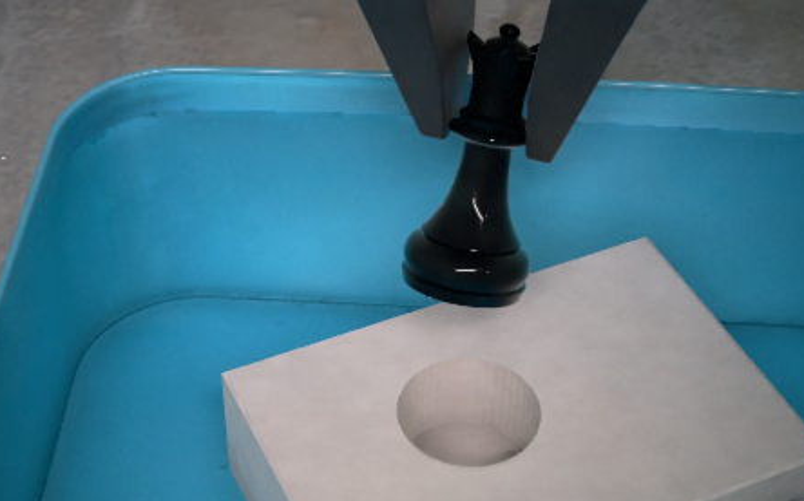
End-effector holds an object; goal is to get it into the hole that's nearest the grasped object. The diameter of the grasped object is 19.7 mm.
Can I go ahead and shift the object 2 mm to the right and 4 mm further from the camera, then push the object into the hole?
No. That move goes the wrong way. Swing the object's back end 7 deg to the left and 26 deg nearer to the camera, pivoting on its bottom. Move the object 2 mm to the right and 4 mm nearer to the camera. Then guide it straight in.
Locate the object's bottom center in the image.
(461, 286)
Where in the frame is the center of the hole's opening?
(468, 410)
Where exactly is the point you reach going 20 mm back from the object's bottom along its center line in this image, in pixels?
(484, 163)
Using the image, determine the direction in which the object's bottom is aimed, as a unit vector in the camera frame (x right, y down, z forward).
[-0.16, 0.93, 0.32]
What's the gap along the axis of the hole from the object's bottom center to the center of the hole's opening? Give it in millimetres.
25 mm
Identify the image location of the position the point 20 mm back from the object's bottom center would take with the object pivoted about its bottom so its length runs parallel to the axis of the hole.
(467, 188)
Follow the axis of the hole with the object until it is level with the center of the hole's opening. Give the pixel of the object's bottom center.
(454, 393)
